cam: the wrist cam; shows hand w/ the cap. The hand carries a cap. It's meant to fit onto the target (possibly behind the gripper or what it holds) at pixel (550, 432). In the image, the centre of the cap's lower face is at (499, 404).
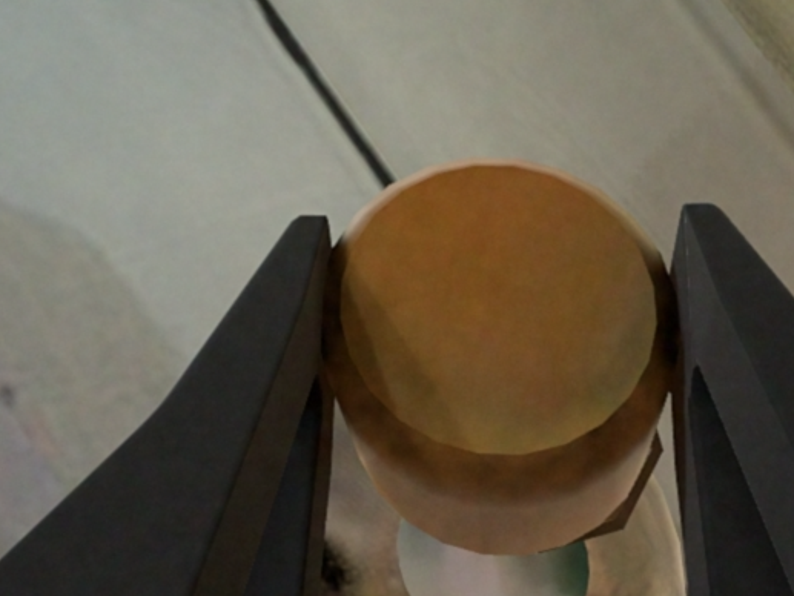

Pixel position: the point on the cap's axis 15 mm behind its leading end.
(507, 356)
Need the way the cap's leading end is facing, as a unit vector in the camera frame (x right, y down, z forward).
[0.00, 0.44, 0.90]
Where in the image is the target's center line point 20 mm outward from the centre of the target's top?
(597, 411)
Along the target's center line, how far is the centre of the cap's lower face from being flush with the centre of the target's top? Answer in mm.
11.4 mm
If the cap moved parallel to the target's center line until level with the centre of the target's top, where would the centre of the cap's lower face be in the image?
(479, 416)
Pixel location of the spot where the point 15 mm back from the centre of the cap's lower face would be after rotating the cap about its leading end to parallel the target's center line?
(531, 384)
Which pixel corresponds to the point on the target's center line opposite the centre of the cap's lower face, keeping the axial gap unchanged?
(575, 421)
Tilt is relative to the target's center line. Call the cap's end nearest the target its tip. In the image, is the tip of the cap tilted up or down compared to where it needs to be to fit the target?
down
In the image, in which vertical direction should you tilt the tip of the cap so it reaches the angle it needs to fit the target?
Up
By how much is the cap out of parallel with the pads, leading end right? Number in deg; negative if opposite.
-2
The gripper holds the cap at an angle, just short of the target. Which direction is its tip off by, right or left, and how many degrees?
Right, 9 degrees
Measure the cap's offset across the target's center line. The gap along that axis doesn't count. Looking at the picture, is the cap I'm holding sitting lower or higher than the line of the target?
higher
